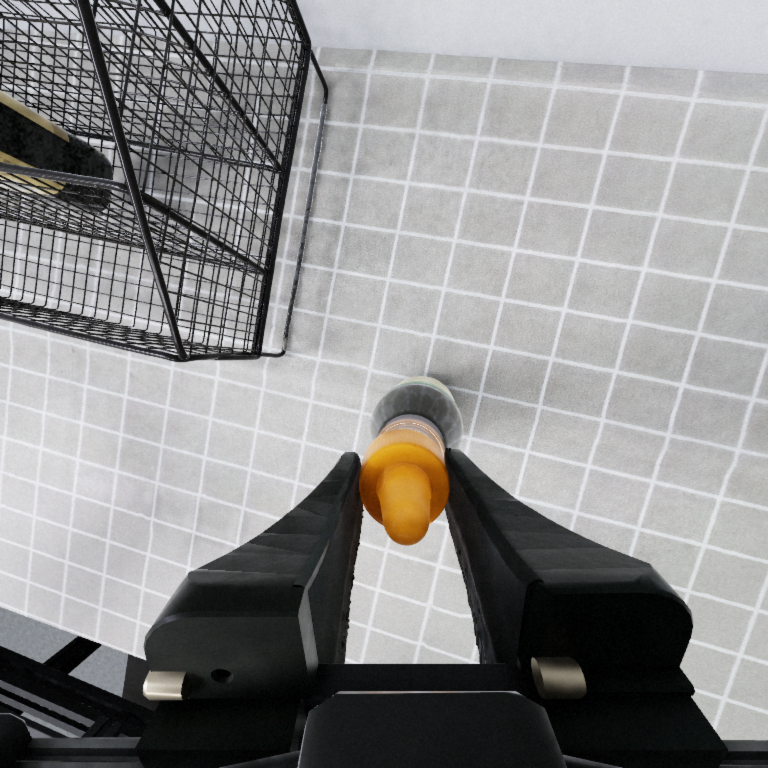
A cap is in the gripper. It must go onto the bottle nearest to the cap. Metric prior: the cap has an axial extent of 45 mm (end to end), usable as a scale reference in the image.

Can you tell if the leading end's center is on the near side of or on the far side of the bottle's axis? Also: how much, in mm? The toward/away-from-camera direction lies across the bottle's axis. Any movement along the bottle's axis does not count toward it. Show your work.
Leading end at [403, 469], bottle at [408, 456]
Gap along the axis ≈ 17.5 mm
Pushed straight on, it lands at [407, 455]
Its miss has a component of 0.4 px to the near side
Scale that way ≈ 2.24 px/mm
Offset = 0.4 / 2.24 = 0.2 mm
=> 0.2 mm to the near side
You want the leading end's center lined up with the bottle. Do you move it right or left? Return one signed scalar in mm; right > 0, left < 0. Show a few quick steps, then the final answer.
Leading end at [403, 469], bottle at [408, 456]
Gap along the axis ≈ 17.5 mm
Pushed straight on, it lands at [407, 455]
Its miss has a component of 1.2 px left
Scale that way ≈ 2.33 px/mm
Offset = 1.2 / 2.33 = 0.5 mm
=> 0.5
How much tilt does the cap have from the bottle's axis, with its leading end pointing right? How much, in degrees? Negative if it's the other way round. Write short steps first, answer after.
Leading end at [403, 469]
30 mm back along its center line: [405, 504]
If it were straight, that would be at [393, 504]
The difference has a component of 11.6 px right
At about 3.53 px/mm, that's 11.6 / 3.53 = 3.3 mm
Its tail end leans asin(3.3 / 30) = 6° that way, so its leading end points left
=> -6
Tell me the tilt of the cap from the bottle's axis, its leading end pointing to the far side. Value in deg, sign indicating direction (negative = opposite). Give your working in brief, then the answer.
If it were straight, the cap would be seen about 20° from end-on
It's seen about 19° from end-on
Its tail end leans 20 - 19 = 1° to the near side, so its leading end points to the far side
=> 1
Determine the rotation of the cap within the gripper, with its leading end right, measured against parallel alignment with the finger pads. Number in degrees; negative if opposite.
0
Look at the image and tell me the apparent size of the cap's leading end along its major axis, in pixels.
84
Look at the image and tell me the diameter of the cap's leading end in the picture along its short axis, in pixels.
81
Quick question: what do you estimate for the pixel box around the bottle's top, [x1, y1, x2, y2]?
[378, 426, 438, 485]
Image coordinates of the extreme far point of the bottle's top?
[400, 484]
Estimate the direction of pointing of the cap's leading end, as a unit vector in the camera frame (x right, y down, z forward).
[0.04, -0.07, 1.00]
